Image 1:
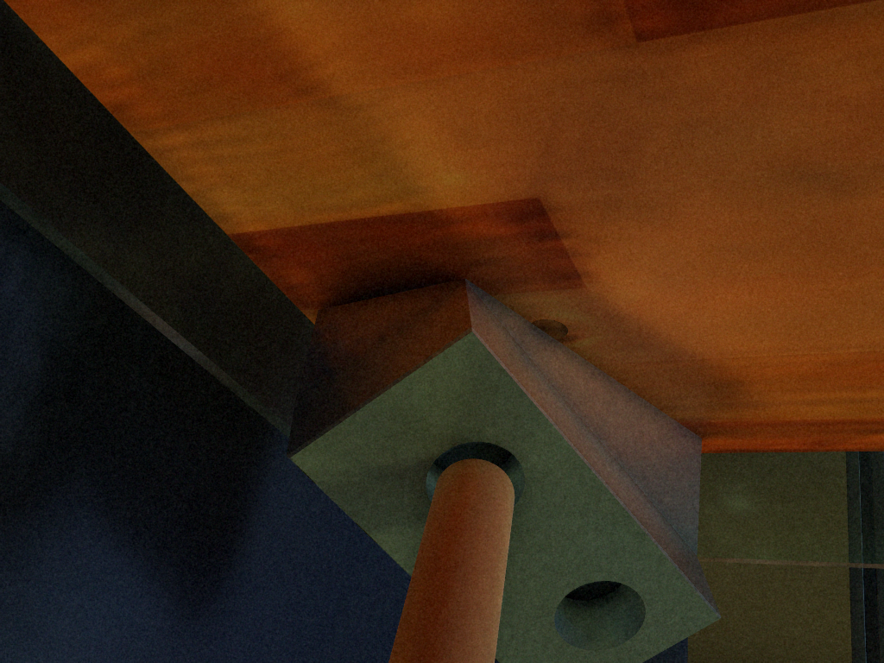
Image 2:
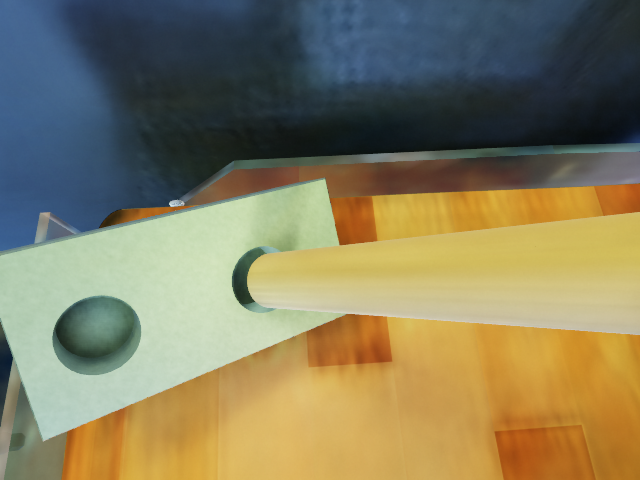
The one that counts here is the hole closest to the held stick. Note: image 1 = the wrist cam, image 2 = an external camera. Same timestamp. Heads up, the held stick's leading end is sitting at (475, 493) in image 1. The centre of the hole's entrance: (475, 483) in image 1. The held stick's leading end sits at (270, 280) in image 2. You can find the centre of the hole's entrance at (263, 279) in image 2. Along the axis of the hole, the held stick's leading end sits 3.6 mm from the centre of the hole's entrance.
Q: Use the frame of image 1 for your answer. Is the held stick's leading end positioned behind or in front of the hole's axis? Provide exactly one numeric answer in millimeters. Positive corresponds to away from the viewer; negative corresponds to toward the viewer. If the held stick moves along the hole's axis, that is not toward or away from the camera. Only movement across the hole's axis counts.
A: 0

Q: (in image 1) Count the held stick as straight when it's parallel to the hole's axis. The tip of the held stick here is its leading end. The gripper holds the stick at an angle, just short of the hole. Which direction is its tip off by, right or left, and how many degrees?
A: Right, 8 degrees

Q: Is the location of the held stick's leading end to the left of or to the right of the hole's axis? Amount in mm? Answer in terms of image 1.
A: 0 mm

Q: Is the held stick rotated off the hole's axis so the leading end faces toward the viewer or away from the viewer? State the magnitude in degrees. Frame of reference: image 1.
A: away, 7 deg
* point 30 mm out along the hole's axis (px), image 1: (487, 589)
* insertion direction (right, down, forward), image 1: [-0.04, -0.46, 0.89]
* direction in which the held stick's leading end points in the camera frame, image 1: [0.12, -0.36, 0.93]
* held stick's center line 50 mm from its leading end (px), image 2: (412, 280)
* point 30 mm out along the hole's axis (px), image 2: (314, 294)
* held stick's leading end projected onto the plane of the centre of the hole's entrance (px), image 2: (265, 279)
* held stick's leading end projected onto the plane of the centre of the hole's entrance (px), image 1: (473, 481)

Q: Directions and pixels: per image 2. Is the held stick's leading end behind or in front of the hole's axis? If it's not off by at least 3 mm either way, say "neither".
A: neither
